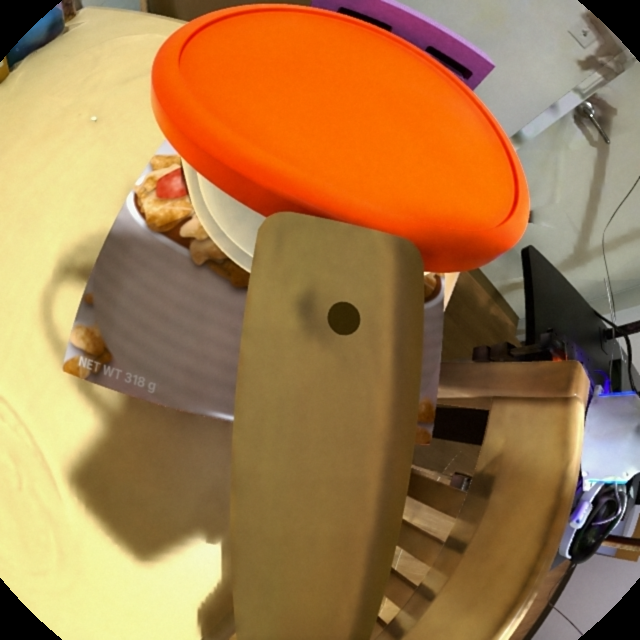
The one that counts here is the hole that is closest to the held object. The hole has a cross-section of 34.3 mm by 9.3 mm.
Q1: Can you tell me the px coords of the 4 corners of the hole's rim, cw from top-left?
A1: (339, 5), (393, 26), (387, 37), (334, 17)
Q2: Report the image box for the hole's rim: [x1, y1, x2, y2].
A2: [334, 5, 393, 37]
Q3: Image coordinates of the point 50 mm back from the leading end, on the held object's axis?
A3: (322, 516)
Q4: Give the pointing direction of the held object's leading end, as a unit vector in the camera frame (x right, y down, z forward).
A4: [0.09, -0.97, 0.25]
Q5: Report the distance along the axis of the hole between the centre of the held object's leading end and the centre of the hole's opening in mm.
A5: Hard to tell when looking along the axis: roughly 162 to 184 mm. A look from the side would help.
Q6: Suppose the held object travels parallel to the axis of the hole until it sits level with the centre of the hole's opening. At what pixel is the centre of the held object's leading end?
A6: (386, 24)
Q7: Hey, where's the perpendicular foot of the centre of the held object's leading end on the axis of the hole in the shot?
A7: (277, 219)
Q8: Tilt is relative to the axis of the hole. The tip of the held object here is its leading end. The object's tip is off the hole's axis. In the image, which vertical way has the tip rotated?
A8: Up
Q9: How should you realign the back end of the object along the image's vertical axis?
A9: Tilt it up
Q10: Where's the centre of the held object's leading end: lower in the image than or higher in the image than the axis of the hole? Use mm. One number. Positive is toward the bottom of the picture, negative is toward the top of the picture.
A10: 0.2
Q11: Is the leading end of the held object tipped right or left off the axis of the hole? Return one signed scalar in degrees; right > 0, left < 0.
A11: -7
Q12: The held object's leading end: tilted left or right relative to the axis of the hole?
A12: left
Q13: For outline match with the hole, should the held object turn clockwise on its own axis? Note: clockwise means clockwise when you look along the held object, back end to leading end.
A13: yes
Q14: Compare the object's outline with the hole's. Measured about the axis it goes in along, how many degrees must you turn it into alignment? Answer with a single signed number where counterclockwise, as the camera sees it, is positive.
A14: -4 degrees
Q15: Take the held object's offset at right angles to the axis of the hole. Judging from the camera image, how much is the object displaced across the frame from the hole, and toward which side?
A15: 13.2 mm toward the right
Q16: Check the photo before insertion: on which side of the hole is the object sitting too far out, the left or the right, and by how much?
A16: The right, 13.2 mm
